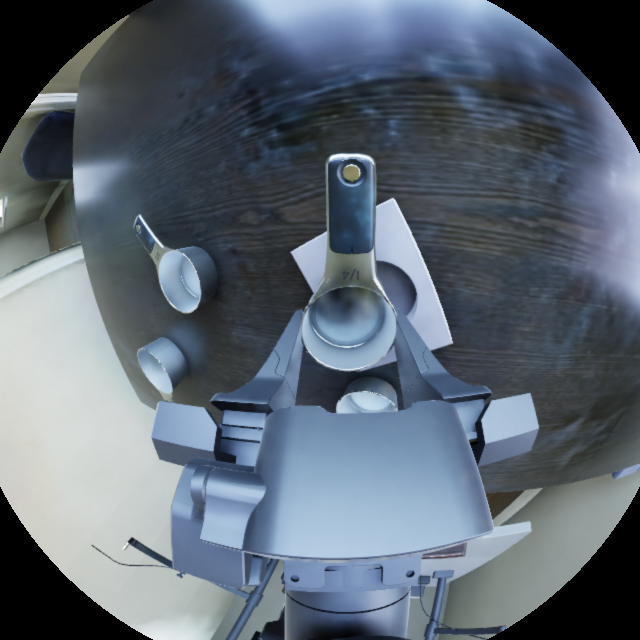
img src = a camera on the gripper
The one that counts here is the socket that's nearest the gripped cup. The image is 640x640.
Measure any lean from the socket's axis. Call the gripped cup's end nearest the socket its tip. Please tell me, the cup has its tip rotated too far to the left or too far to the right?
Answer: Too far to the left.
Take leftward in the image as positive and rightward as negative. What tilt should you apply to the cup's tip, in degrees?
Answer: -16°
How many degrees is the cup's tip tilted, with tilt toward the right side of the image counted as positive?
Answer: -16°
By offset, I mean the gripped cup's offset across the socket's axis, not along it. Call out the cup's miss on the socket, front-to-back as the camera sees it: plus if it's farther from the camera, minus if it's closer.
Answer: +12.3 mm
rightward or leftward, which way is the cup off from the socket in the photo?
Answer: leftward
